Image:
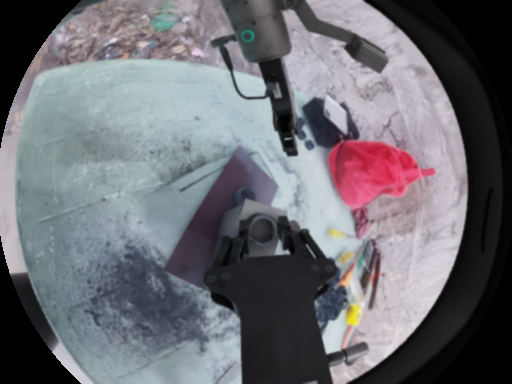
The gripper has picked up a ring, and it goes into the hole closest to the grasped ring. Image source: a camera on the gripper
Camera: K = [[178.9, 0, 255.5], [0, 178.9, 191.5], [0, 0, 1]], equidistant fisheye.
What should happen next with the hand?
Move the ring 4.6 mm to the left and 3.9 mm toward the top of the picture. Then push it straight in.
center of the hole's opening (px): (258, 227)
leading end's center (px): (263, 230)
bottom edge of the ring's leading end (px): (263, 244)
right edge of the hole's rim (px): (273, 226)
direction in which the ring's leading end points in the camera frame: [0.00, 0.33, 0.94]
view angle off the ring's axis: 7°

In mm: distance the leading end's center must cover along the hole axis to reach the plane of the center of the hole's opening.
Hard to tell when looking along the axis: roughly 0 to 6 mm. A side view would settle it.
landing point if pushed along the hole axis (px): (263, 230)
